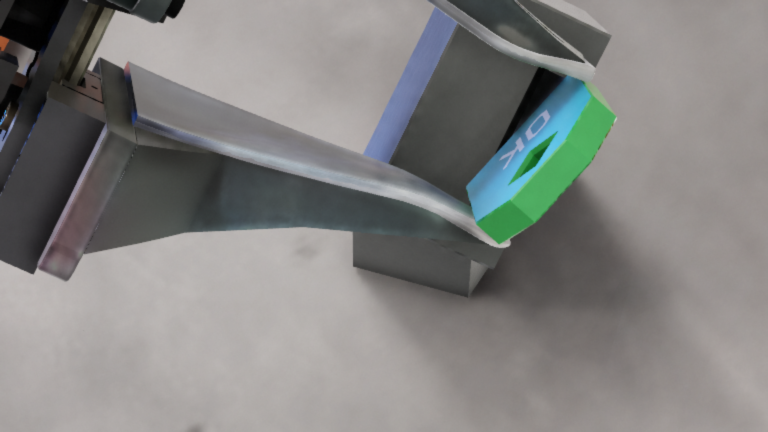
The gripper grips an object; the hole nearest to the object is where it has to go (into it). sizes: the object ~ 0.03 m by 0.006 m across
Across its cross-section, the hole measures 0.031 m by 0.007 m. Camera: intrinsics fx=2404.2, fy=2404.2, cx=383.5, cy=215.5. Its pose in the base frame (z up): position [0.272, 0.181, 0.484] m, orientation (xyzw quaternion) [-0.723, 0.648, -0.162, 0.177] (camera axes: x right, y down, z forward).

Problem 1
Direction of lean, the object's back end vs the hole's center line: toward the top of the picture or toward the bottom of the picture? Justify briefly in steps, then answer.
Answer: Leading end at (531, 138)
30 mm back along its center line: (545, 169)
If it were straight, that would be at (558, 174)
The difference has a component of 5.4 px toward the top of the picture
At about 5.64 px/mm, that's 5.4 / 5.64 = 1.0 mm
Its back end leans asin(1.0 / 30) = 2° that way, so its leading end points toward the bottom of the picture
Final answer: Up

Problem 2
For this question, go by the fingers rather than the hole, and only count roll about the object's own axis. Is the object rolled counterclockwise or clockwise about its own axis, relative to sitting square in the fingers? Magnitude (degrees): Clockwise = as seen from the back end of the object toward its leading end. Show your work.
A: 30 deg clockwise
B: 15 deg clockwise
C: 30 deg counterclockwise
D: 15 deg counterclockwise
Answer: Across its leading end, its midline runs from (476, 197) to (586, 77)
Square in the fingers, that would run from (494, 209) to (568, 65)
So it's rolled about 15° clockwise
Final answer: B

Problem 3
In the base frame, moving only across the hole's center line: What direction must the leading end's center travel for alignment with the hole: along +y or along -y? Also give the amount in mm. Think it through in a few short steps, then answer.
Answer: Move right ≈ 2.2 mm, along [0.17, -0.98, -0.07]
Move toward the bottom of the picture ≈ 7.3 mm, along [-0.74, -0.08, -0.67]
y: 2.2 × -0.98 + 7.3 × -0.08 = -2.7 mm
Final answer: -y, 2.7 mm

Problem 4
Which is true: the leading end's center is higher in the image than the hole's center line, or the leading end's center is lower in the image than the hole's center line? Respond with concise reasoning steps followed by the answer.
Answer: Leading end at (531, 138), hole at (519, 143)
Gap along the axis ≈ 28.2 mm
Pushed straight in, it lands at (509, 107)
Its miss has a component of 36.4 px toward the top of the picture
Scale that way ≈ 4.98 px/mm
Offset = 36.4 / 4.98 = 7.3 mm
Final answer: Higher

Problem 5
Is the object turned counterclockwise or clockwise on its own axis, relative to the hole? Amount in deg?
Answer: Clockwise, 16 deg

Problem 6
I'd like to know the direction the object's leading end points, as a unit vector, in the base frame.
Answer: [0.64, 0.09, -0.77]

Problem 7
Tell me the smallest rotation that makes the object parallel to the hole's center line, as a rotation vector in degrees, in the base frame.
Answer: [3, -1, 3]

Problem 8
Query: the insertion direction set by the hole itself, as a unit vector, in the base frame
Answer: [0.65, 0.16, -0.74]

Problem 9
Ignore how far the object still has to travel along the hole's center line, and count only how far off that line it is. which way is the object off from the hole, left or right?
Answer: left

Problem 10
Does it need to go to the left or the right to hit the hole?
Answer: right
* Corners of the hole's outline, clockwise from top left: (539, 65), (570, 80), (500, 220), (468, 206)
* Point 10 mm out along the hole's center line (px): (527, 154)
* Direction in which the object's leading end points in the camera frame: [-0.02, -0.21, 0.98]
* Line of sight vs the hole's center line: 15 deg
